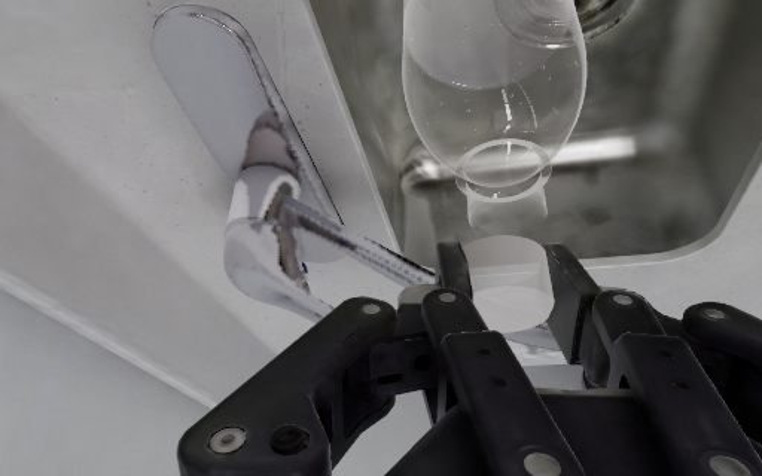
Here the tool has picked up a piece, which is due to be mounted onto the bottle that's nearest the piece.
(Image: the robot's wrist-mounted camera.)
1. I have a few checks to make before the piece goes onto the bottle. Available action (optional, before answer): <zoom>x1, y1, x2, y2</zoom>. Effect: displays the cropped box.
<zoom>380, 110, 620, 350</zoom>
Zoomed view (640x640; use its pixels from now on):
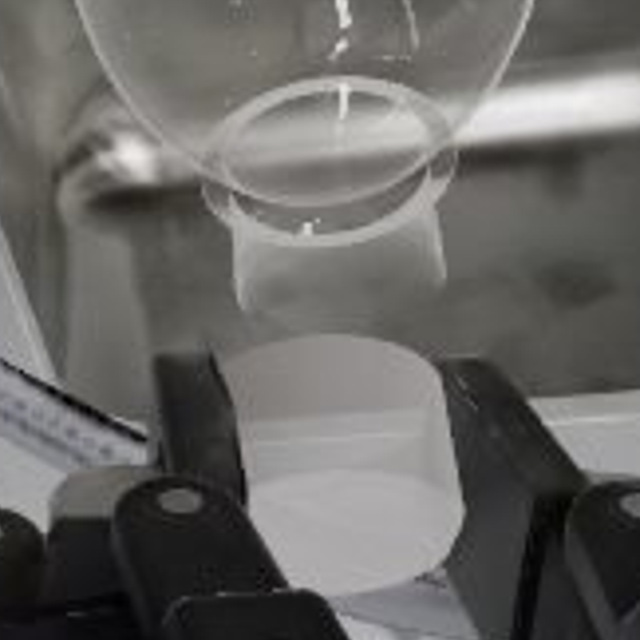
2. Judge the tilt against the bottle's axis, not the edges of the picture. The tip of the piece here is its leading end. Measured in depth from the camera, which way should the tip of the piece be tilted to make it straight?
Toward the camera
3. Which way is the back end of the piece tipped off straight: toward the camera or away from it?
The back end is tipped toward the camera.
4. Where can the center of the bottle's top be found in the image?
(327, 175)
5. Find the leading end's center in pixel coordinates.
(316, 407)
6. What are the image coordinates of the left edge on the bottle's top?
(200, 191)
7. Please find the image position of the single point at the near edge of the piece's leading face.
(307, 336)
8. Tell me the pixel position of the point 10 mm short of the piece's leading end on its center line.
(324, 480)
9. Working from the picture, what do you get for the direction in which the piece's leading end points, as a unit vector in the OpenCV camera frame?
[0.03, -0.81, 0.58]
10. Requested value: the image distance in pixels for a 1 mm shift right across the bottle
7.8
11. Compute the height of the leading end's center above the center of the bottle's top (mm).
34.5
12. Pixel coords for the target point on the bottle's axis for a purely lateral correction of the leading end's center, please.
(352, 403)
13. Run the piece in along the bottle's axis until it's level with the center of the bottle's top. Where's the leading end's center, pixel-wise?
(294, 181)
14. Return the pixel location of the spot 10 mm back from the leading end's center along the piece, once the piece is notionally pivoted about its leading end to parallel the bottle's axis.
(323, 482)
